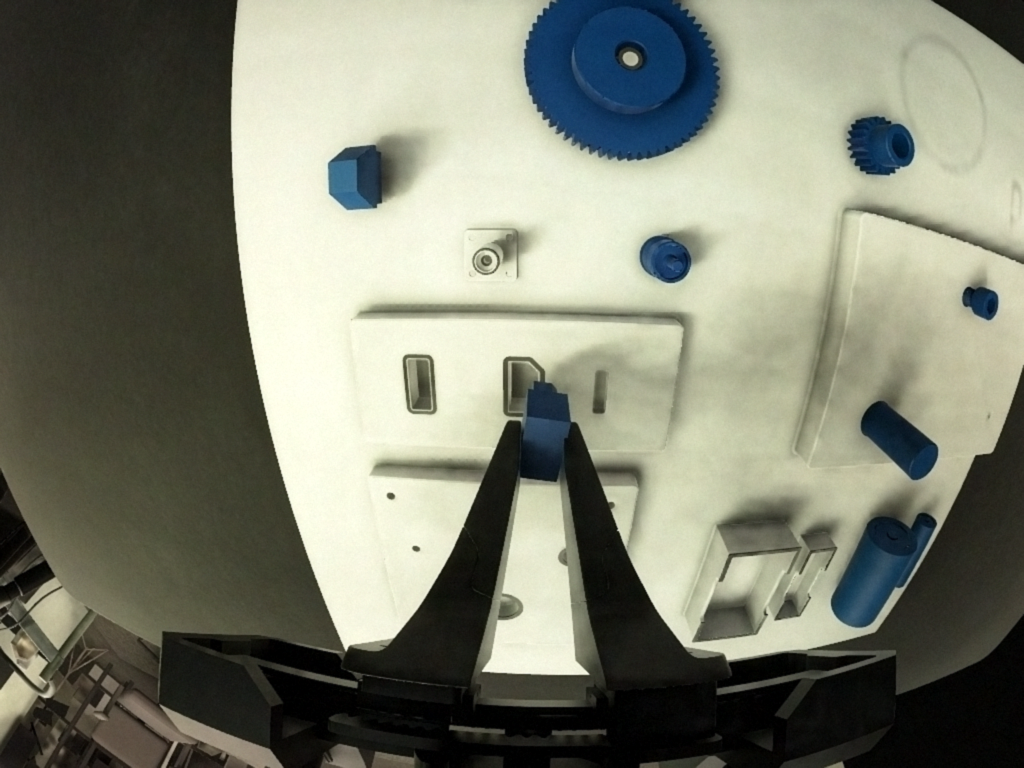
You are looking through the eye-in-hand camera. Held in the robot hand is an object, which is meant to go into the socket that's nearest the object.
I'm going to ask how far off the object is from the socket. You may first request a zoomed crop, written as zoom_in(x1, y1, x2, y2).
zoom_in(450, 340, 600, 490)
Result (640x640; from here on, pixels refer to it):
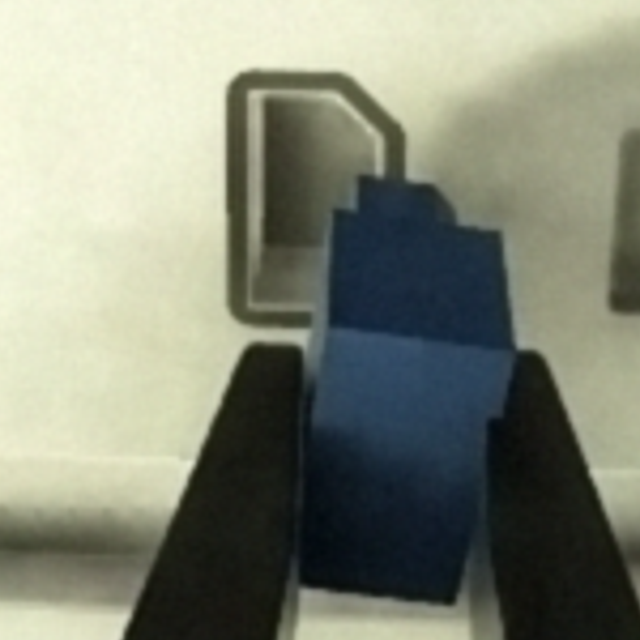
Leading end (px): (391, 275)
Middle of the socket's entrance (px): (315, 203)
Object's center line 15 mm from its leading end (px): (392, 381)
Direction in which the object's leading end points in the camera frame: [0.05, -0.46, 0.89]
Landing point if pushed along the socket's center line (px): (390, 221)
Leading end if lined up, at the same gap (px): (310, 257)

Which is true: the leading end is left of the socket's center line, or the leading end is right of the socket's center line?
Right

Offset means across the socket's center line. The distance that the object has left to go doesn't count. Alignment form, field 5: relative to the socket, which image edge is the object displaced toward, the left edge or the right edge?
Right edge

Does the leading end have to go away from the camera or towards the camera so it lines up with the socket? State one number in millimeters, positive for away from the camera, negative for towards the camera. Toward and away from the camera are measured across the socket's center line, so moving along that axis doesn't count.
-1

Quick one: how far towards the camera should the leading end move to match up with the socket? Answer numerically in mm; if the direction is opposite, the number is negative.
1

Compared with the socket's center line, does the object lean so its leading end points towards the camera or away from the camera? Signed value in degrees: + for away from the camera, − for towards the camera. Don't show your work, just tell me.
-4
